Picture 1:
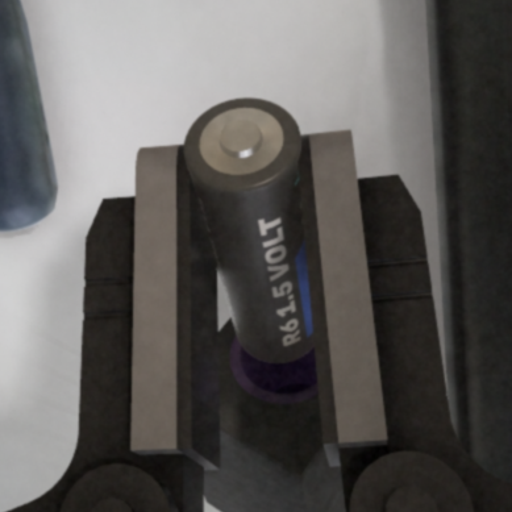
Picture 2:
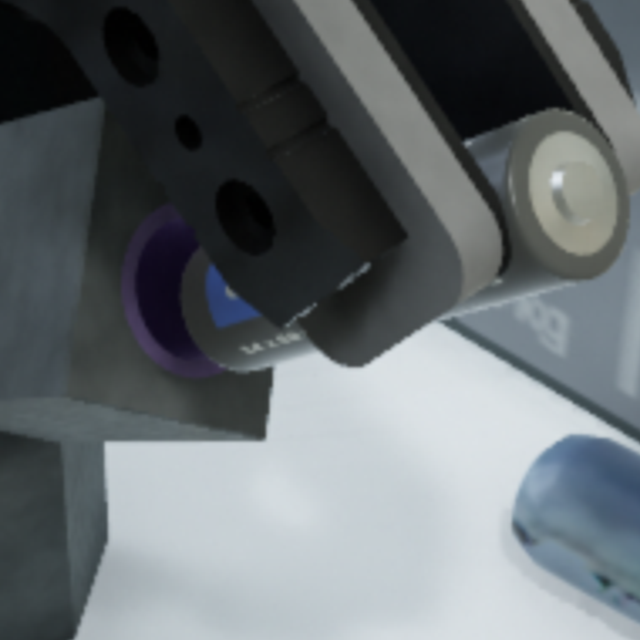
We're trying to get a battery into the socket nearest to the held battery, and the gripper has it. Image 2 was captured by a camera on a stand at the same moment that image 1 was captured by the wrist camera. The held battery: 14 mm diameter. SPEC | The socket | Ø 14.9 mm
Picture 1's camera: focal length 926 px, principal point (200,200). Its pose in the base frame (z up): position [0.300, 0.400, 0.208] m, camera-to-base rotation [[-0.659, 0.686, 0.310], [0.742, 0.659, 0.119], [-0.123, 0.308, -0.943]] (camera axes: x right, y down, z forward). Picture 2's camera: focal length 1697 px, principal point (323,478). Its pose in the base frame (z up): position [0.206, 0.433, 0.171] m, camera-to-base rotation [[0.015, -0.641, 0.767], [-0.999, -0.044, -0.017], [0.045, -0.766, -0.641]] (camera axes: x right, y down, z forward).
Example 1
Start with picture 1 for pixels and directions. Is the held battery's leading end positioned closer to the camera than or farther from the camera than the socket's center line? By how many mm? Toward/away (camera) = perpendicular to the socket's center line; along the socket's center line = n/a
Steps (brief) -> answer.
Picture 1: leading end at (278,325), socket at (285,353)
Picture 2: leading end at (234,305), socket at (194,289)
Let g be the gap along the axis, d the offset away from picture 1's camera, and s the offset to the right in picture 1
s ≈ -0.2 mm
In picture 1 it looks 4.6 mm out along the axis: 0.55 g + 0.84 d = 4.6
In picture 2 it looks 2.1 mm across the axis (down is positive): 0.9 d + 0.43 s = 2.1
Solving: g = 4.7 mm, d = 2.4 mm
Final answer: 2.4 mm farther
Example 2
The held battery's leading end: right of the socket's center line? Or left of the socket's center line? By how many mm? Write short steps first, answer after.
Leading end at (278,325), socket at (285,353)
Gap along the axis ≈ 4.7 mm
Pushed straight in, it lands at (282,341)
Its miss has a component of 1.5 px left
Scale that way ≈ 6.13 px/mm
Offset = 1.5 / 6.13 = 0.2 mm
Final answer: 0.2 mm left
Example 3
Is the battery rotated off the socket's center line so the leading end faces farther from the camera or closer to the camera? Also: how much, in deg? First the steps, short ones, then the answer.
Leading end at (278,325)
30 mm back along its center line: (258,224)
If it were straight, that would be at (255,200)
The difference has a component of 22.5 px closer to the camera
At about 5.48 px/mm, that's 22.5 / 5.48 = 4.1 mm
Its tail end leans asin(4.1 / 30) = 8° that way, so its leading end points farther from the camera
Final answer: 8° farther
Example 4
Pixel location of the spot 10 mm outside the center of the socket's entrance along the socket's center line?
(279,318)
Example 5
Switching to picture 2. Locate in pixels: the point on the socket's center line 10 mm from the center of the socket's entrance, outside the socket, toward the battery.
(255,282)
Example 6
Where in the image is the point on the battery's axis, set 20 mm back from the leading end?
(354,265)
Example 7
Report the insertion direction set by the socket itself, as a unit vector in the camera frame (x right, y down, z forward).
[-0.67, -0.01, 0.75]
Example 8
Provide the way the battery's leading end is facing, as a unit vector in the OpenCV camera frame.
[-0.60, 0.10, 0.79]
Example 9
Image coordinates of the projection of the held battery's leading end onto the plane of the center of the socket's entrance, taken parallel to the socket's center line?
(206,308)
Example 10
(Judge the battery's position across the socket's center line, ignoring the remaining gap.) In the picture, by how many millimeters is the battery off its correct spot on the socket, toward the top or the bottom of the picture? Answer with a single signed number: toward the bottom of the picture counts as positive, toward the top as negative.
+2.1 mm
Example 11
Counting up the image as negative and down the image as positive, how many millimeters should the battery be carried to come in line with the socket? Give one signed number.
-2.1 mm
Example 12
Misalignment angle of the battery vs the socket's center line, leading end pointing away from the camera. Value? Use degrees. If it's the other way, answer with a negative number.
3
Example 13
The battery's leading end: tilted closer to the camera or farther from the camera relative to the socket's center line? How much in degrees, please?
3° farther
